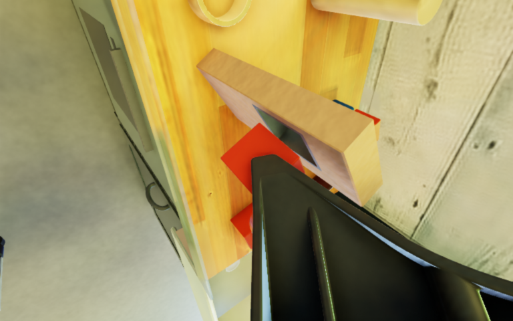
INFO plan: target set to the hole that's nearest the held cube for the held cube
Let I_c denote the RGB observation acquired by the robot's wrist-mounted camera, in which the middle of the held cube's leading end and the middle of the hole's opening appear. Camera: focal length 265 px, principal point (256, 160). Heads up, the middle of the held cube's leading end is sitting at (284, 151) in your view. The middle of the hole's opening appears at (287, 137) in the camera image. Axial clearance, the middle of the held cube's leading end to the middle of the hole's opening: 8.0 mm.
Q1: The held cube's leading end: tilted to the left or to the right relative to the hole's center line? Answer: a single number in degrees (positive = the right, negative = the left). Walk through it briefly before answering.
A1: Leading end at (284, 151)
20 mm back along its center line: (257, 176)
If it were straight, that would be at (259, 178)
The difference has a component of 3.0 px to the left
At about 1.89 px/mm, that's 3.0 / 1.89 = 1.6 mm
Its back end leans asin(1.6 / 20) = 5° that way, so its leading end points to the right
=> 5

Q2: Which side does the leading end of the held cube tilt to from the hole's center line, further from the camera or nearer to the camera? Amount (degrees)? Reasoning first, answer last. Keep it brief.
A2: If it were straight, the held cube would be seen about 80° from end-on
It's seen about 79° from end-on
Its back end leans 80 - 79 = 1° nearer to the camera, so its leading end points further from the camera
=> Further, 1°

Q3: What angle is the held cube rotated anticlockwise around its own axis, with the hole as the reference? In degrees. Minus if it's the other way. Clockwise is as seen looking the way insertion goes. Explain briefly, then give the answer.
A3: Across its leading end, its midline runs from (266, 135) to (304, 169)
Matched to the hole, that would run from (268, 137) to (304, 167)
So it's rolled about 8° clockwise
=> -8

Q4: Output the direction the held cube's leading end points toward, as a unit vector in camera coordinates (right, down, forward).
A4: [0.74, -0.67, 0.08]

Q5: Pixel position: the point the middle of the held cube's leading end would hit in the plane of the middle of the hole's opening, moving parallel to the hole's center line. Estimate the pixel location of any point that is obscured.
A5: (294, 140)
